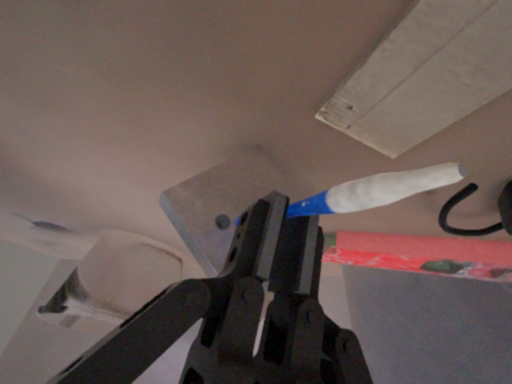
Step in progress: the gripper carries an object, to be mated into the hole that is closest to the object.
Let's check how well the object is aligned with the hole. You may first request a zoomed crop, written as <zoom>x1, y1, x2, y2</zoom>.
<zoom>190, 180, 290, 280</zoom>
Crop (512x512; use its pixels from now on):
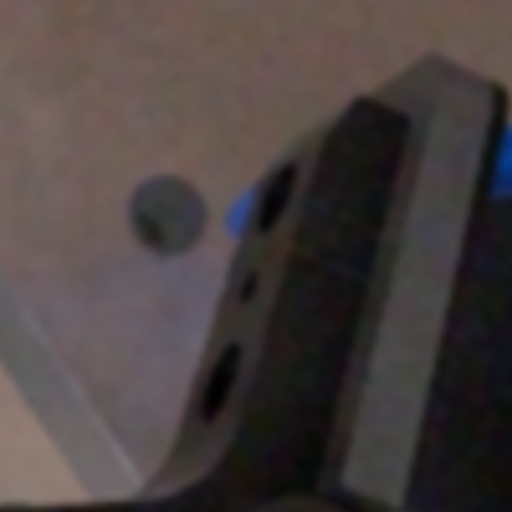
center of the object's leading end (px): (229, 225)
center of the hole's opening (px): (168, 214)
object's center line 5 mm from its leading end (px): (240, 223)
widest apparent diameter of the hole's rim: 84 px
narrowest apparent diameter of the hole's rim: 77 px
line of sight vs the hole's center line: 25°
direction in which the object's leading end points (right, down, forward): [-0.39, 0.18, 0.90]
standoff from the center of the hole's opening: 0.0032 m
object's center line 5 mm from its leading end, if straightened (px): (242, 216)
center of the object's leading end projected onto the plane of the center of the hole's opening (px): (221, 231)
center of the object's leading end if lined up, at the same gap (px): (176, 208)
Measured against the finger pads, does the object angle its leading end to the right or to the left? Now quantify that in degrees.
Hard to tell from this view: probably between 4° left and 25° right. A closer look or another angle would help.
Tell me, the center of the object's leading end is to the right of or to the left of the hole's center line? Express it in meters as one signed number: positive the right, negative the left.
0.0081
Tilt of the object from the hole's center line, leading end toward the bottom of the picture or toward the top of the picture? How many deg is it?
Hard to tell from this view: probably between 24° up and 4° down. A closer look or another angle would help.
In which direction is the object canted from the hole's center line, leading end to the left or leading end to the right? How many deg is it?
Hard to tell from this view: somewhere between 18° left and 11° right. I'd look again from closer, or from another side.
